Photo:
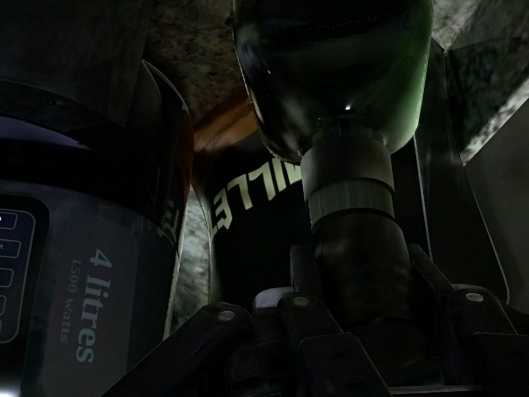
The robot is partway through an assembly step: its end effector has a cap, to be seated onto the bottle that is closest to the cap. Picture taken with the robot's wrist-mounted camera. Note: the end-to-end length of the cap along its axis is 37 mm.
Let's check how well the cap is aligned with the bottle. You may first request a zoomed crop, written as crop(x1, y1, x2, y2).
crop(269, 137, 529, 397)
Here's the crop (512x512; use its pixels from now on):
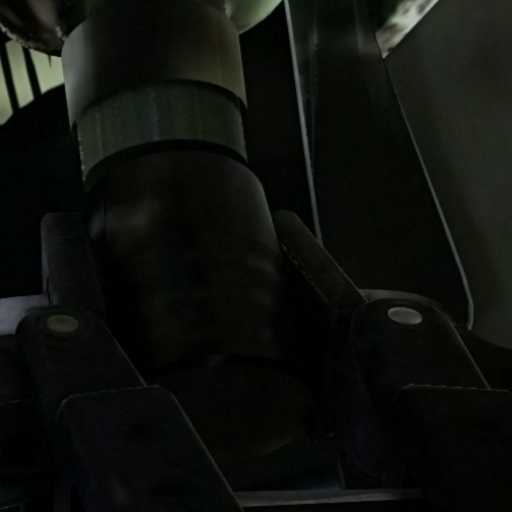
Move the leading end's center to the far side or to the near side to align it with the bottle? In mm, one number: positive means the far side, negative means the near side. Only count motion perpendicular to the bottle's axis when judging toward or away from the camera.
-1.9
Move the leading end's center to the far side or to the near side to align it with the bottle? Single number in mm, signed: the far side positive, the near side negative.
-1.9
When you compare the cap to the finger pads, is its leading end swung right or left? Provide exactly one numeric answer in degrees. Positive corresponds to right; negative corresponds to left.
0
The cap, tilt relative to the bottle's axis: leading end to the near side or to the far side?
Far side
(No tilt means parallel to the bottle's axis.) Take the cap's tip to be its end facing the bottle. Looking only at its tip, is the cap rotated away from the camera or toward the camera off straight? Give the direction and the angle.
Away from the camera, 14°
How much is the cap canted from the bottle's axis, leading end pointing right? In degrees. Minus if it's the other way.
-3
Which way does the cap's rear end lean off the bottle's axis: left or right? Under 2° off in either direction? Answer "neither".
Right
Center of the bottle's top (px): (165,179)
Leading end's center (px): (171,213)
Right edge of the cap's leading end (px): (265,199)
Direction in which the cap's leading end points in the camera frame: [-0.01, -0.71, 0.71]
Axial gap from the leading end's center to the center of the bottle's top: 5.4 mm
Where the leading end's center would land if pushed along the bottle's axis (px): (167,184)
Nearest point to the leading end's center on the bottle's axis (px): (169,208)
